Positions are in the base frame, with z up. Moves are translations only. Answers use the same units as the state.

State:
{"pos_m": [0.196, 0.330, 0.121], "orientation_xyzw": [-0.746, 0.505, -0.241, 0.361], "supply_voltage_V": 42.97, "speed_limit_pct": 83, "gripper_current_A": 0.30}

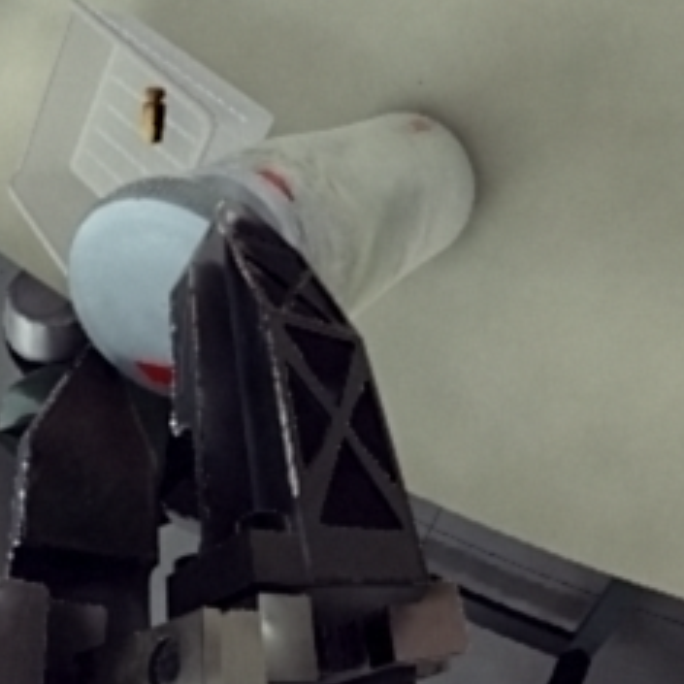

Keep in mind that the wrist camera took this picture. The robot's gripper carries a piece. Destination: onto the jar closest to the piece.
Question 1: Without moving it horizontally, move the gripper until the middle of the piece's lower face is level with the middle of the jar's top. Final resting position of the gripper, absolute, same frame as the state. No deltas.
[0.196, 0.330, 0.114]
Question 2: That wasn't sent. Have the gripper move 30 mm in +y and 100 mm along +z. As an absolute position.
[0.196, 0.360, 0.221]
